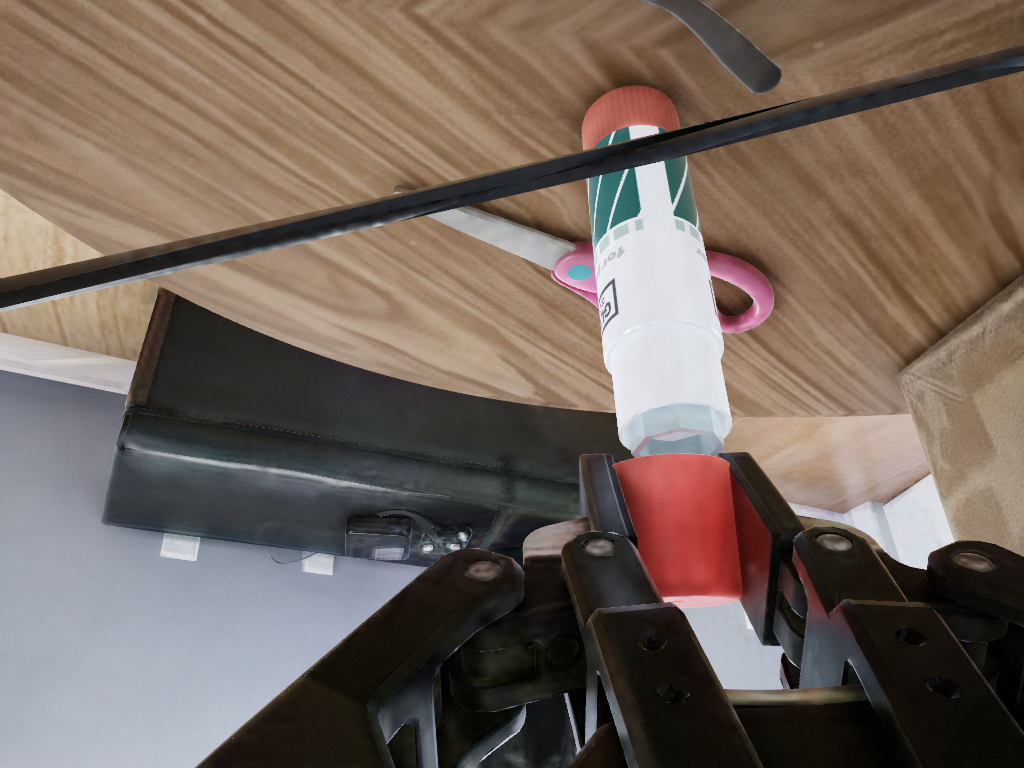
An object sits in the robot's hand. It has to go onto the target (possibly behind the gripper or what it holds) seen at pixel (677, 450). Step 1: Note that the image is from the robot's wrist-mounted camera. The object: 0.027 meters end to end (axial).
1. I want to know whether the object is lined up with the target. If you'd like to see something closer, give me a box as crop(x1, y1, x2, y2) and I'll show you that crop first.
crop(510, 400, 780, 670)
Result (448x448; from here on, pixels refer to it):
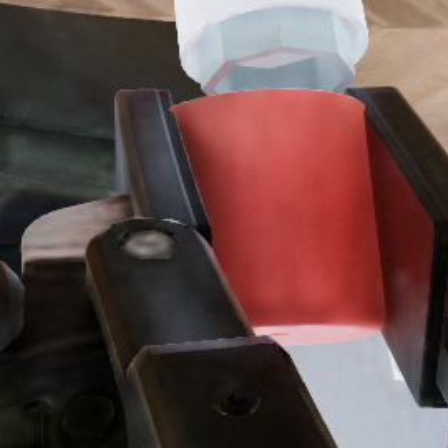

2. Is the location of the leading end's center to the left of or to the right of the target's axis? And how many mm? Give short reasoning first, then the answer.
Leading end at (258, 117), target at (278, 83)
Gap along the axis ≈ 3.0 mm
Pushed straight on, it lands at (255, 96)
Its miss has a component of 24.3 px to the left
Scale that way ≈ 8.12 px/mm
Offset = 24.3 / 8.12 = 3.0 mm
Answer: 3.0 mm left

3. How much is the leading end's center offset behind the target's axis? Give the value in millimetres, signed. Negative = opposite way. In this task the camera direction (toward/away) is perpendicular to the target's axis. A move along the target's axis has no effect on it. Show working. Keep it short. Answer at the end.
Leading end at (258, 117), target at (278, 83)
Gap along the axis ≈ 3.0 mm
Pushed straight on, it lands at (255, 96)
Its miss has a component of 9.7 px away from the viewer
Scale that way ≈ 3.66 px/mm
Offset = 9.7 / 3.66 = 2.7 mm
Answer: 2.7

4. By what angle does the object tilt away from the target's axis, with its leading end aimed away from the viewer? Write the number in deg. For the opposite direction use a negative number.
-11

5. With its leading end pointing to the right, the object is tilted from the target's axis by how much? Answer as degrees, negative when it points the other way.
2
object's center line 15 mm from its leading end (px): (269, 238)
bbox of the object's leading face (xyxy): [152, 87, 366, 143]
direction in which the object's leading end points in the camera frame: [-0.02, -0.93, 0.36]
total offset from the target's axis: 4.0 mm
